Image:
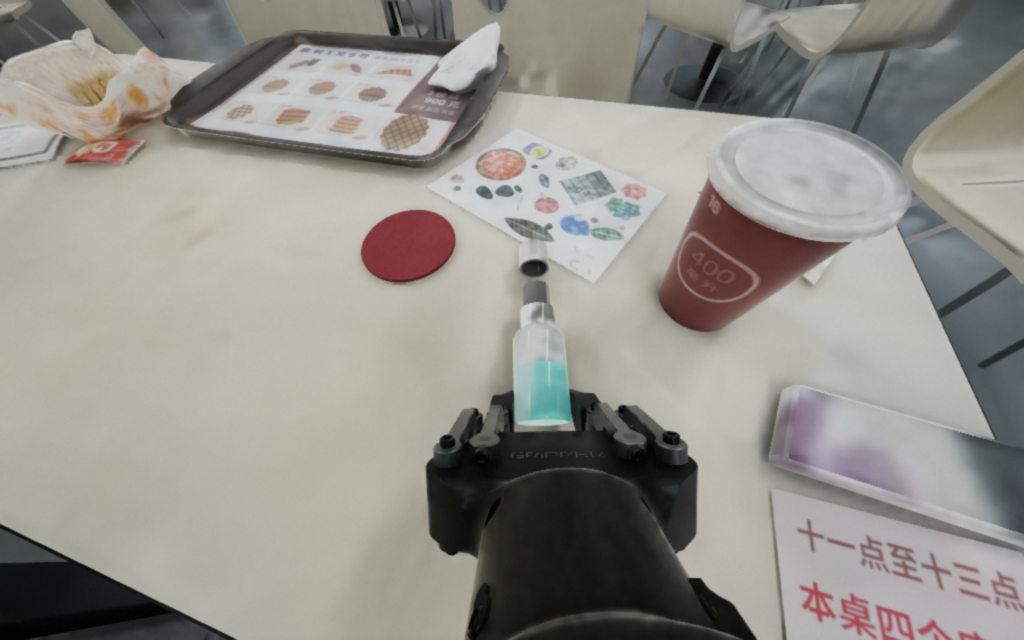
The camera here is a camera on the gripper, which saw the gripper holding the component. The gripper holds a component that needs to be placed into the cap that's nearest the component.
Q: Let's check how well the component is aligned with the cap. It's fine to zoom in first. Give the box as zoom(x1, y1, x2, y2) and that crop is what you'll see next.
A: zoom(460, 220, 640, 400)
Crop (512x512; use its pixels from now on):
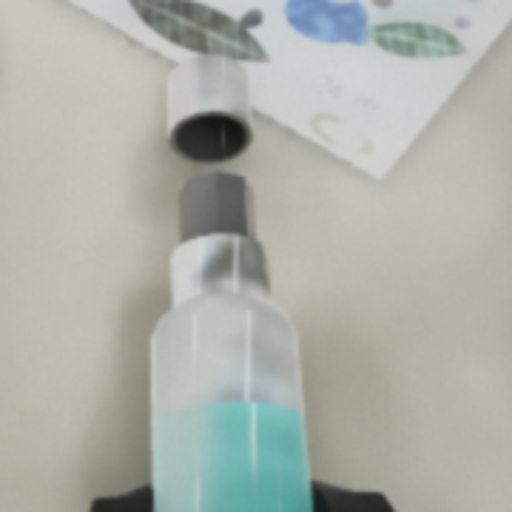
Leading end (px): [216, 190]
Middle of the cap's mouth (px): [211, 138]
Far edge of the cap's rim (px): [212, 160]
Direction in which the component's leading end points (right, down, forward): [-0.01, -0.91, 0.42]
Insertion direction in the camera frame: [-0.01, -0.87, 0.49]
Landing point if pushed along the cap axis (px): [211, 109]
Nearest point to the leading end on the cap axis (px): [215, 217]
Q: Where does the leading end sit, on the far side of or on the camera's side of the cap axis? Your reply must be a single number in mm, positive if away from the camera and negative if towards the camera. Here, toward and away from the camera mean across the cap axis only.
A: -13.0
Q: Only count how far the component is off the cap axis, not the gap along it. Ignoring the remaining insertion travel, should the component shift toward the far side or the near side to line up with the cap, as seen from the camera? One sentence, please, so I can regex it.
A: It should shift toward the far side.
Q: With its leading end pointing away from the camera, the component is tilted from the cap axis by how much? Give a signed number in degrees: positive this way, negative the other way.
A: -5
